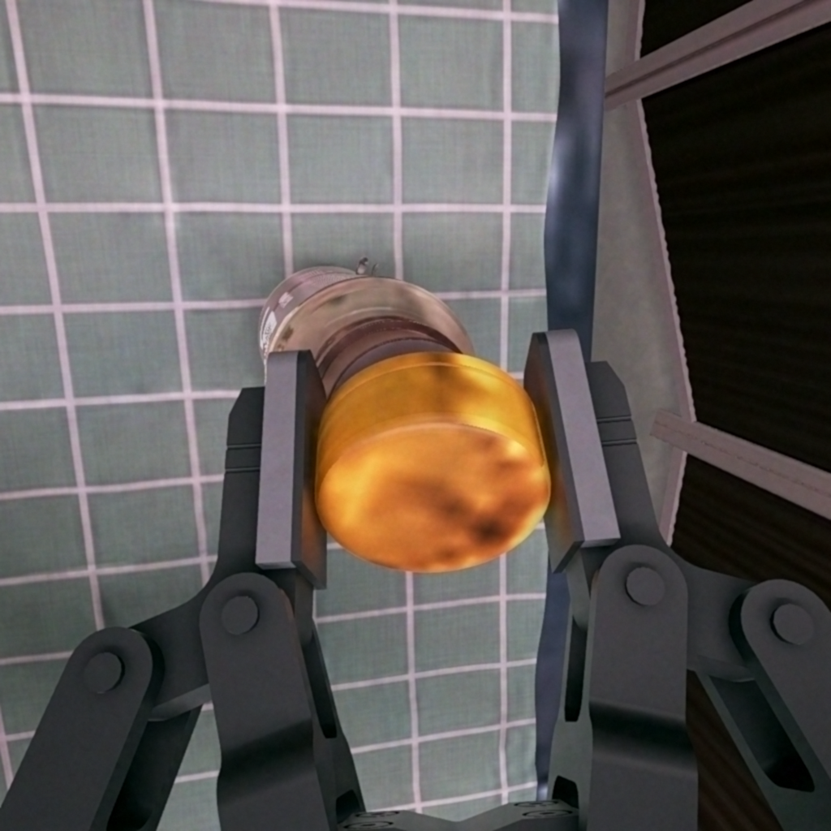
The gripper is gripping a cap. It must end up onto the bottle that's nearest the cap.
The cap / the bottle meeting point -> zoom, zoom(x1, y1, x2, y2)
zoom(320, 290, 630, 600)
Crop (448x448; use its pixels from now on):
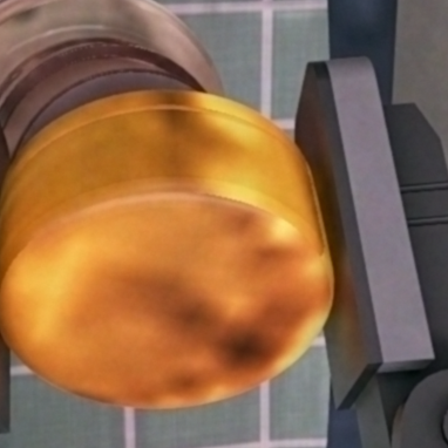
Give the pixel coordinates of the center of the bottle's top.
(130, 193)
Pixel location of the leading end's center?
(156, 214)
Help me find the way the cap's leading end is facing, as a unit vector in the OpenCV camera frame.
[-0.04, -0.67, 0.74]
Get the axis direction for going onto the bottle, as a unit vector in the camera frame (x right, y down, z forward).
[-0.22, -0.23, 0.95]
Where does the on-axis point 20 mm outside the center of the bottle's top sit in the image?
(166, 233)
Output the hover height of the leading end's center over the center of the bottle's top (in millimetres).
12.7 mm
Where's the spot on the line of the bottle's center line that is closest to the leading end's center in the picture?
(152, 217)
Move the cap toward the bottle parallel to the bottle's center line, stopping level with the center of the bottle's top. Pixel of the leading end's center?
(135, 190)
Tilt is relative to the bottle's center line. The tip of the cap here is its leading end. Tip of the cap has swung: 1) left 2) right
2
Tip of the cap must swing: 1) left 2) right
1
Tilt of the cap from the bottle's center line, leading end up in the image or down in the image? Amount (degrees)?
Up, 29 degrees
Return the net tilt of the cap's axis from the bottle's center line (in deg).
30 degrees
